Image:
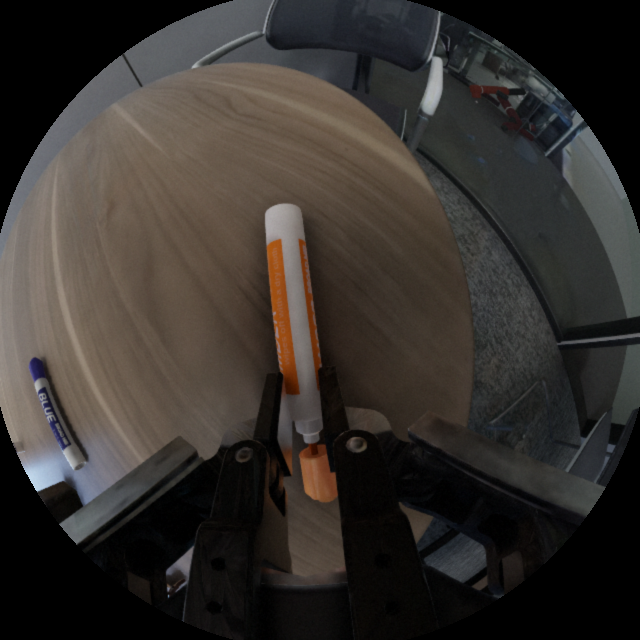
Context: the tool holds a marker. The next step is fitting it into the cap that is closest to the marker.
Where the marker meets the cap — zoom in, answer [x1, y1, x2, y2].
[260, 400, 360, 500]
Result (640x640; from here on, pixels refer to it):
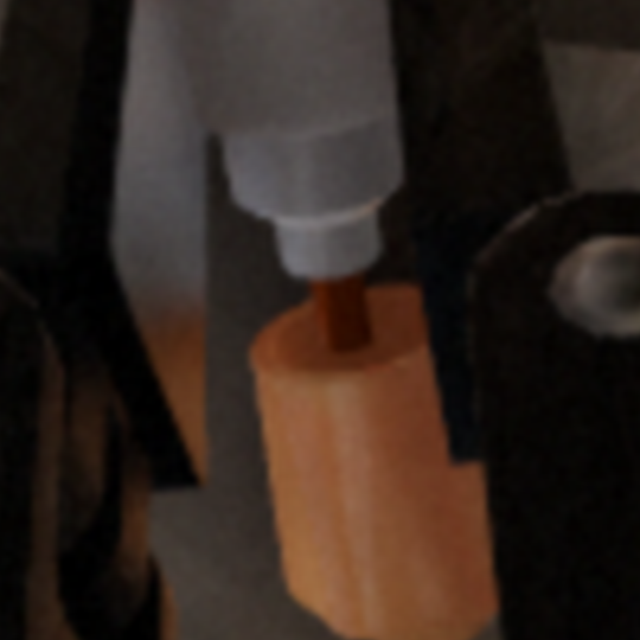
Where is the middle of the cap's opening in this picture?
(356, 329)
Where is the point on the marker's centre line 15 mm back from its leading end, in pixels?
(314, 154)
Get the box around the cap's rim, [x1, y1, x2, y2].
[269, 292, 443, 371]
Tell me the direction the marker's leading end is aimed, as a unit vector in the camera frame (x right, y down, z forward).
[0.13, 0.99, -0.07]
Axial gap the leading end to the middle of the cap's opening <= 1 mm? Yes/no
yes
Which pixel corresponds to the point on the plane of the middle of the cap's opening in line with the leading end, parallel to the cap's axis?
(347, 348)
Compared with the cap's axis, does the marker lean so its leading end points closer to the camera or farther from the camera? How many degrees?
4° farther
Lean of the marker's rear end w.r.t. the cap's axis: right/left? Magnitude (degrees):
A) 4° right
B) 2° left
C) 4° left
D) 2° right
A
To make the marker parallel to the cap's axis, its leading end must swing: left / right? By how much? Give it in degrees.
4° right
